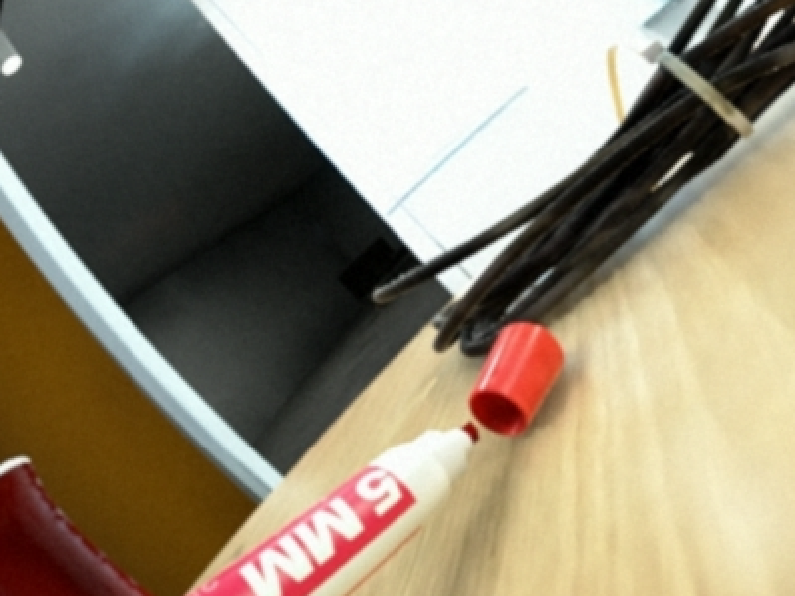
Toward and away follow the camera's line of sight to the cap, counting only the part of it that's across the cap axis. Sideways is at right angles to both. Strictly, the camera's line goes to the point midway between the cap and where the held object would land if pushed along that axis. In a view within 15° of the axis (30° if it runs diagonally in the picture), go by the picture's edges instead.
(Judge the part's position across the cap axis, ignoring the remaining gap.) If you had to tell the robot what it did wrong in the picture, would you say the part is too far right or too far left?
I'd say it's too far left.
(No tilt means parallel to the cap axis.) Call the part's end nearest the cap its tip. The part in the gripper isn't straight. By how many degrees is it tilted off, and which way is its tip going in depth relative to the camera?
6°, tip away from the camera
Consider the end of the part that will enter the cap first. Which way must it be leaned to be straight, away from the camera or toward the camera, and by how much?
Toward the camera, 6°
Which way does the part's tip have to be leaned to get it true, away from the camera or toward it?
Toward
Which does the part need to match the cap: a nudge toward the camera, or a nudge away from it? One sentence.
It needs a nudge toward the camera.
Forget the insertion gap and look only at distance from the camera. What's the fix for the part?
Move it toward the camera.
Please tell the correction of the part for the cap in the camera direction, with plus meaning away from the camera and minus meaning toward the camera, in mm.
-3 mm
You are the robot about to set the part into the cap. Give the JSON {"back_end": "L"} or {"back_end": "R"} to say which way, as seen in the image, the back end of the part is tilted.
{"back_end": "L"}
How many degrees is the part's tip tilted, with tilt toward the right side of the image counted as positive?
14°
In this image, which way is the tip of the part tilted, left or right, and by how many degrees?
Right, 14 degrees
